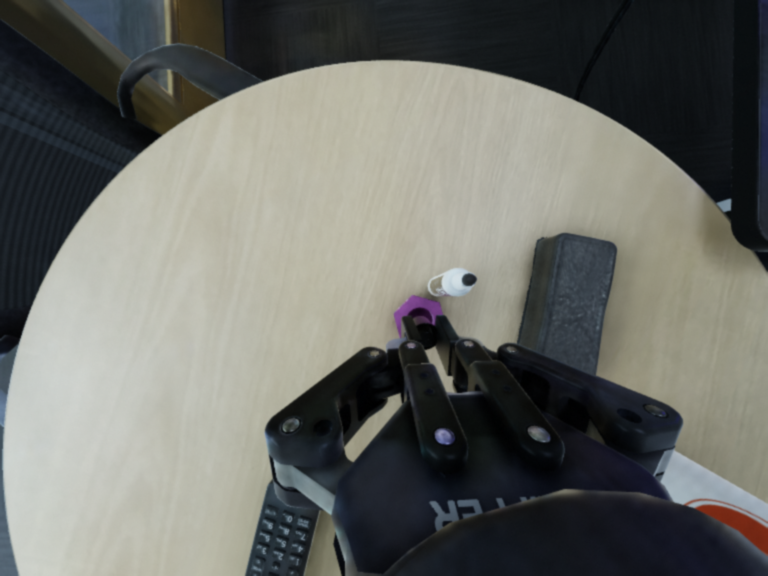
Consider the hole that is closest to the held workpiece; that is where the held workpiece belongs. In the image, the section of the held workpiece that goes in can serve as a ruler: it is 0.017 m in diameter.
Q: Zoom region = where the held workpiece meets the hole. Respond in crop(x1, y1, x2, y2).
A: crop(380, 280, 480, 380)
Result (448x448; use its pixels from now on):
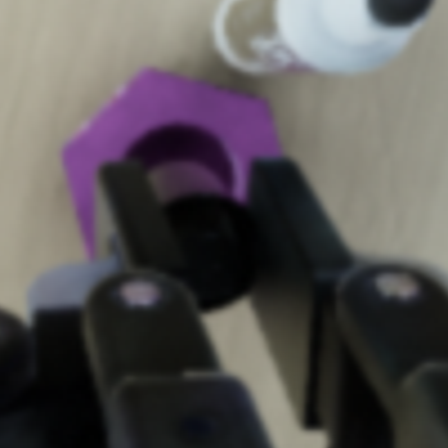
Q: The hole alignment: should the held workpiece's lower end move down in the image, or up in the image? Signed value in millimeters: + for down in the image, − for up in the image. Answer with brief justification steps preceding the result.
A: Leading end at (178, 205), hole at (179, 186)
Gap along the axis ≈ 18.7 mm
Pushed straight in, it lands at (172, 192)
Its miss has a component of 5.3 px down in the image
Scale that way ≈ 5.57 px/mm
Offset = 5.3 / 5.57 = 1.0 mm
Answer: -1.0
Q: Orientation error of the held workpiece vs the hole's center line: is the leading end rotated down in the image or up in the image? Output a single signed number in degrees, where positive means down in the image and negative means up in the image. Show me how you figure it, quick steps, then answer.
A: Leading end at (178, 205)
20 mm back along its center line: (198, 248)
If it were straight, that would be at (187, 222)
The difference has a component of 26.4 px down in the image
At about 6.86 px/mm, that's 26.4 / 6.86 = 3.8 mm
Its back end leans asin(3.8 / 20) = 11° that way, so its leading end points up in the image
Answer: -11
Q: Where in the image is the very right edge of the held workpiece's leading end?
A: (225, 204)
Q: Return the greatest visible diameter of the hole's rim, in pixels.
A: 129
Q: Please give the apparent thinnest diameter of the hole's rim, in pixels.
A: 126
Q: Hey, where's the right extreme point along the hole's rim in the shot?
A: (244, 187)
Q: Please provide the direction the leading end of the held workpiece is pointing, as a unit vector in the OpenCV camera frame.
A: [-0.01, -0.17, 0.99]
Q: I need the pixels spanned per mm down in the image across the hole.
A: 5.6
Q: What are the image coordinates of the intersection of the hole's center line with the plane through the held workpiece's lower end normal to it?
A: (187, 199)
